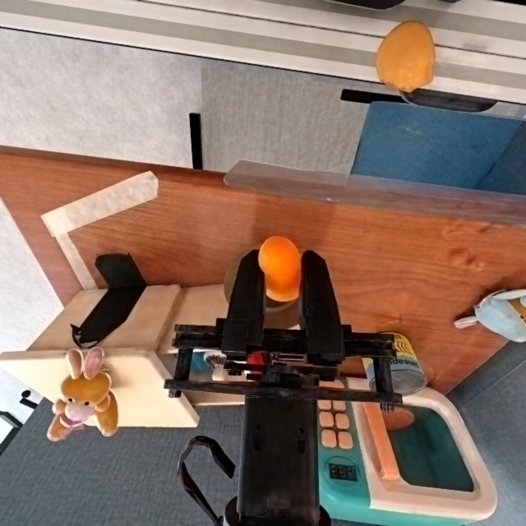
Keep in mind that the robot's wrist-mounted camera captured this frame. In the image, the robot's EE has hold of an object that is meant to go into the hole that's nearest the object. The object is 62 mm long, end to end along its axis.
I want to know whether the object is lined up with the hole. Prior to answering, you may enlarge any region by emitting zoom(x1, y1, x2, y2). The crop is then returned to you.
zoom(180, 160, 370, 350)
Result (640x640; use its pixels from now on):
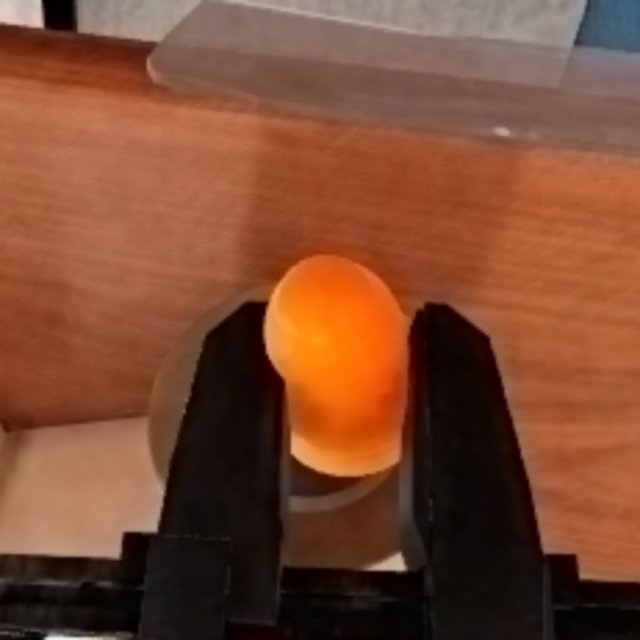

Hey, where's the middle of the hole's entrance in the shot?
[307, 416]

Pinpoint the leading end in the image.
[351, 399]

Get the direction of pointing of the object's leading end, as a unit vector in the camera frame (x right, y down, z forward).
[0.16, 0.32, 0.93]

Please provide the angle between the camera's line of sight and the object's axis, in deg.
16

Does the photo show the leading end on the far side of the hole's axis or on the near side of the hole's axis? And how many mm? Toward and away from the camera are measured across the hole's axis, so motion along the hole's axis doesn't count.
3 mm to the near side

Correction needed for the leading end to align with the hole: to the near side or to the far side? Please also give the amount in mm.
3 mm to the far side

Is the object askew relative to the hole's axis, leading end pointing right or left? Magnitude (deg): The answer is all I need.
8 deg right

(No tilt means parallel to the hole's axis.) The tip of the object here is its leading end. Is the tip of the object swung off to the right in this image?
Yes.

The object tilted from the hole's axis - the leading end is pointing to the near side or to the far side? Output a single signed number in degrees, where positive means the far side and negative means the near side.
+9

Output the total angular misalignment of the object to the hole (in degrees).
12
